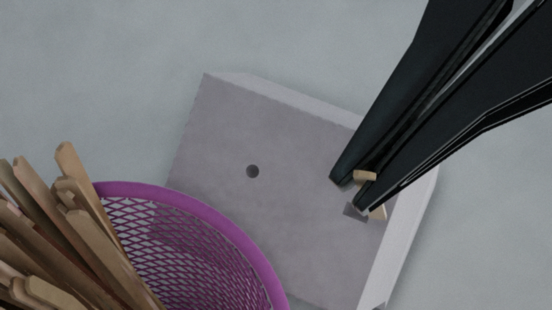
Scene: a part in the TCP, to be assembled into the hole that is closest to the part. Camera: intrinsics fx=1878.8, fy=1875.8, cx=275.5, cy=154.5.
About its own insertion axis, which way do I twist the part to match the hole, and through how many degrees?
Clockwise, through 13 degrees.
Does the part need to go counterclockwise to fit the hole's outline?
No
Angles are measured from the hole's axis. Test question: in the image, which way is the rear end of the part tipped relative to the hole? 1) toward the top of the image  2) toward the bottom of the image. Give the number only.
1
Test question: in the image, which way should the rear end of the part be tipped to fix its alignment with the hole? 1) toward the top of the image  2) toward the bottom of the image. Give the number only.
2
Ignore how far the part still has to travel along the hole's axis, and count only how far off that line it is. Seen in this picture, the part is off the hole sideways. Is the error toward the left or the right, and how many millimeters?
Toward the right, 6.9 mm
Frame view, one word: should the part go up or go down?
up
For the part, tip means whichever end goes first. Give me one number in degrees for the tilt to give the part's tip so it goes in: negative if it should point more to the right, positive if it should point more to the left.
-9°
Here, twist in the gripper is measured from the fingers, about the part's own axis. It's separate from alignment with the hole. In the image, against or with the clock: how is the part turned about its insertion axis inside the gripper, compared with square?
against the clock
